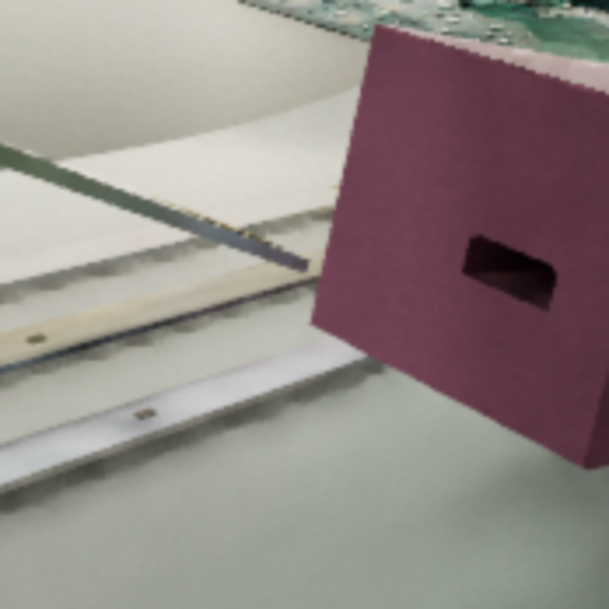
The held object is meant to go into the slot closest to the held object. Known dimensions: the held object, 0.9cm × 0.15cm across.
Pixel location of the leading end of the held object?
(268, 250)
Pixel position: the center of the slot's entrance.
(508, 270)
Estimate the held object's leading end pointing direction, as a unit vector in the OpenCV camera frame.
[0.33, 0.23, 0.92]
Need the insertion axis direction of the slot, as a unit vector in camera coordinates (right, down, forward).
[0.60, 0.01, 0.80]
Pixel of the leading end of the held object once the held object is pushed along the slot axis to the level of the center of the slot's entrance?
(452, 248)
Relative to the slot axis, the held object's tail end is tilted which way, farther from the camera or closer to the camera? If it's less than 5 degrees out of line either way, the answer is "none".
closer
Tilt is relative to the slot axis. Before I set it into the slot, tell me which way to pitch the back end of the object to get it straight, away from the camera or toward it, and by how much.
Away from the camera by 18°
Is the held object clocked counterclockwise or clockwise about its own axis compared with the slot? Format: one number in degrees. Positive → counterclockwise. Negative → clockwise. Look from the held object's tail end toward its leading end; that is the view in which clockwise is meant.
0
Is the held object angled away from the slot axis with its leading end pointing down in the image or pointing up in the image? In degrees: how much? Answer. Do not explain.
12 degrees down
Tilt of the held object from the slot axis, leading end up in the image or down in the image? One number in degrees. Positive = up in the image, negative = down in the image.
-12
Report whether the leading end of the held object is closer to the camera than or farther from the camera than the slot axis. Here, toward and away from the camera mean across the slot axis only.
farther
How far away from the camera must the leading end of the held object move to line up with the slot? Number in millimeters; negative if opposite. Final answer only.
-7.7
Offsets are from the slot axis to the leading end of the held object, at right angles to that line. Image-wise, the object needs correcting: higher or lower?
Lower
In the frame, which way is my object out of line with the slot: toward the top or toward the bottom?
top
